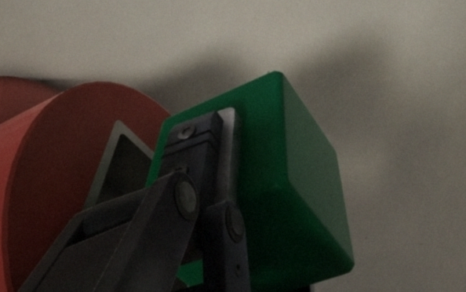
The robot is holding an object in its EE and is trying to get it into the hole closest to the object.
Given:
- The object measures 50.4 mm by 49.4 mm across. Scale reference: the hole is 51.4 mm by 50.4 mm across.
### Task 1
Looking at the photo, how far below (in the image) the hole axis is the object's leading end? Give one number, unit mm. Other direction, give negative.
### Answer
0

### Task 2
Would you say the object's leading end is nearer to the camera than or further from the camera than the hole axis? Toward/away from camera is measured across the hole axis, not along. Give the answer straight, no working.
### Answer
Further

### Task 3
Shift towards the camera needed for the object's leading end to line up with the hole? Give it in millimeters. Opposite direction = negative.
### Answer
5

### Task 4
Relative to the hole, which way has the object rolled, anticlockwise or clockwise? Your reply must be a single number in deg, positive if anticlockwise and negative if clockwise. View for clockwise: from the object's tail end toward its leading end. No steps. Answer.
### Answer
-1
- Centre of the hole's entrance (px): (149, 227)
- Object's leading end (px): (189, 211)
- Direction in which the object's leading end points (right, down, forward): [-0.88, 0.41, 0.24]
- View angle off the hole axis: 53°
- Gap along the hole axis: 14 mm
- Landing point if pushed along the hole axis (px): (157, 223)
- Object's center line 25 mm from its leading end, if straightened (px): (249, 187)
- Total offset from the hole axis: 5 mm
